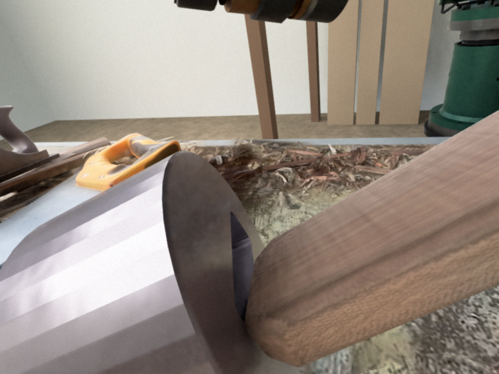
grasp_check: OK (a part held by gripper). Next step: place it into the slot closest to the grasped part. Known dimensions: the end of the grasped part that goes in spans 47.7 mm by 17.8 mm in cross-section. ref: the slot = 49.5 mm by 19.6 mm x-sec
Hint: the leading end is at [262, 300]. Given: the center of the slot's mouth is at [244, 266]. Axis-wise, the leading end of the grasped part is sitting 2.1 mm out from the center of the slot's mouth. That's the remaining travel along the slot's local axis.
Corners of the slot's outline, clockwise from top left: [230, 208], [250, 239], [265, 346], [234, 311]
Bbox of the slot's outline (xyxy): [230, 208, 265, 346]
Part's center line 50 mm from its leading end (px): [400, 228]
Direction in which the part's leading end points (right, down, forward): [-0.81, 0.53, 0.25]
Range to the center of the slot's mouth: 10.6 cm
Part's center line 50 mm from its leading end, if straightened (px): [405, 242]
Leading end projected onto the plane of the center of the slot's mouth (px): [256, 302]
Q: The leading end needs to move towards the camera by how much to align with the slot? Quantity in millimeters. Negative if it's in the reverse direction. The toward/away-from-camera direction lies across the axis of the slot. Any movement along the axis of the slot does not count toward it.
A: -1.9
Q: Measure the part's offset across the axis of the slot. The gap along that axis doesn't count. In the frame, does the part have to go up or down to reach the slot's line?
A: It has to go up in the frame.
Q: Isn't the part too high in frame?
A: No
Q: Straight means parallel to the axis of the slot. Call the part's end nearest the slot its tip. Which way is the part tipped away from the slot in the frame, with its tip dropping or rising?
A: dropping
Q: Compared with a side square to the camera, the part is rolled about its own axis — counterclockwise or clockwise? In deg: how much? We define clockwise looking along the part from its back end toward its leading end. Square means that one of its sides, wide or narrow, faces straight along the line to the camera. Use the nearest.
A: Counterclockwise, 31.9°
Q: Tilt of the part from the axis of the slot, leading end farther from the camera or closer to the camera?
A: Farther
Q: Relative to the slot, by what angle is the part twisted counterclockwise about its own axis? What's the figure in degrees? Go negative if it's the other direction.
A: -17.4
